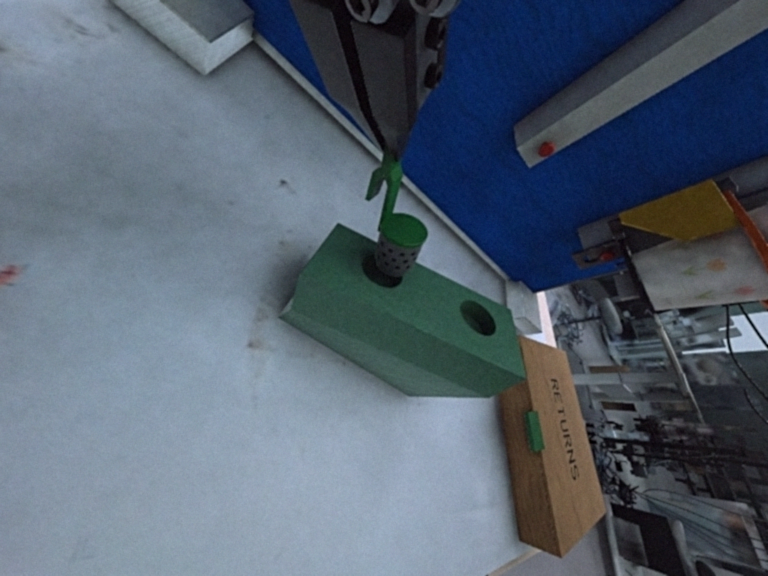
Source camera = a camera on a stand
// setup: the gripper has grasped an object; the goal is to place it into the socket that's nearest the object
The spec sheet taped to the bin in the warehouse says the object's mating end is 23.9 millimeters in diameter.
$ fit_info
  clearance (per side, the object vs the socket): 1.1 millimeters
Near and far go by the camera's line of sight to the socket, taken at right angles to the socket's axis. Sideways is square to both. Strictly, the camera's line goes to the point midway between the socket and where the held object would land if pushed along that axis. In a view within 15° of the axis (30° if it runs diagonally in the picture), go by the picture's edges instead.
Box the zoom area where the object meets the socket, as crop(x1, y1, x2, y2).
crop(300, 100, 530, 330)
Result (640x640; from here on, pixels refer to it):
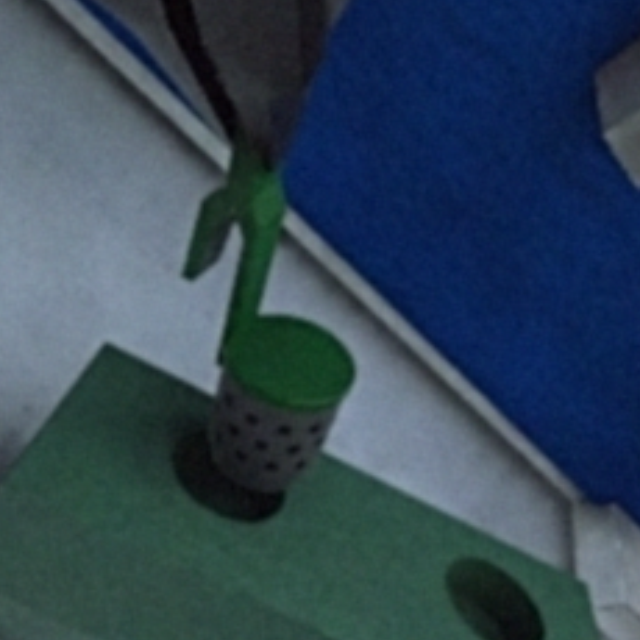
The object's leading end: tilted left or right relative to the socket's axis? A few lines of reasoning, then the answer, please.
Leading end at [258, 456]
50 mm back along its center line: [328, 244]
If it were straight, that would be at [384, 247]
The difference has a component of 49.2 px left
At about 6.16 px/mm, that's 49.2 / 6.16 = 8.0 mm
Its rear end leans asin(8.0 / 50) = 9° that way, so its leading end points right
Final answer: right
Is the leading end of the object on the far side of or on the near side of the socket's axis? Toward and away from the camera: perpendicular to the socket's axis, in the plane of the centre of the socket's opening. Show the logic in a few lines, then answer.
Leading end at [258, 456], socket at [229, 474]
Gap along the axis ≈ 2.7 mm
Pushed straight in, it lands at [253, 464]
Its miss has a component of 20.1 px to the far side
Scale that way ≈ 2.89 px/mm
Offset = 20.1 / 2.89 = 7.0 mm
Final answer: far side
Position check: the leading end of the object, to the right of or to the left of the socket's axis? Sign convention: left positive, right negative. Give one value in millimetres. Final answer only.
-3.2
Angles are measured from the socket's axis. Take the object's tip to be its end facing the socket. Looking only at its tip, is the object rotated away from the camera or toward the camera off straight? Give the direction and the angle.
Away from the camera, 10°
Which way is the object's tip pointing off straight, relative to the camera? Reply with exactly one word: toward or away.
away
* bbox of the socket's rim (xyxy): [170, 429, 285, 522]
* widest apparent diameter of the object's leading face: 98 px
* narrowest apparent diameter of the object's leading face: 70 px
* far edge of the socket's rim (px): [249, 442]
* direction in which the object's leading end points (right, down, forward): [-0.19, 0.60, 0.78]
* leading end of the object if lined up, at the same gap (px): [234, 465]
